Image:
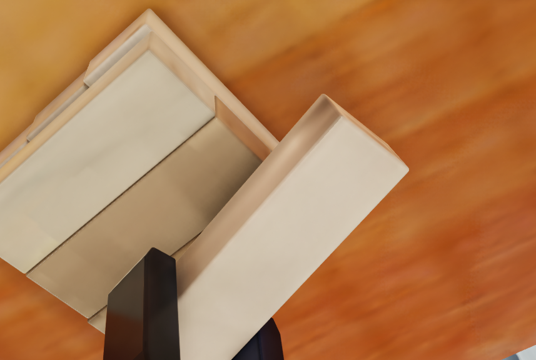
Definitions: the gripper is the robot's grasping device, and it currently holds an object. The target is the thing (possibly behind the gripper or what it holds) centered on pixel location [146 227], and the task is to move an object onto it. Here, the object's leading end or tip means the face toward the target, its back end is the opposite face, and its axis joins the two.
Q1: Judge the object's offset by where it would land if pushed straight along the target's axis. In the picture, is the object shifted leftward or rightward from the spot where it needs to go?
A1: It's shifted rightward.
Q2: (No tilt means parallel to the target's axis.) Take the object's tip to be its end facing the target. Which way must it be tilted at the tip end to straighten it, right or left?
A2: right
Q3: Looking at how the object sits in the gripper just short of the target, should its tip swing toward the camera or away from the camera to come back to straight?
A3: Its tip should swing 3° toward the camera.
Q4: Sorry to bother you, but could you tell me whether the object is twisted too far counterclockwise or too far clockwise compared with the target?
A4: Counterclockwise
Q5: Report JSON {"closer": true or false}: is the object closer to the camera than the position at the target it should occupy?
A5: {"closer": true}
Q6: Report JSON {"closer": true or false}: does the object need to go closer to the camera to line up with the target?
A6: {"closer": false}
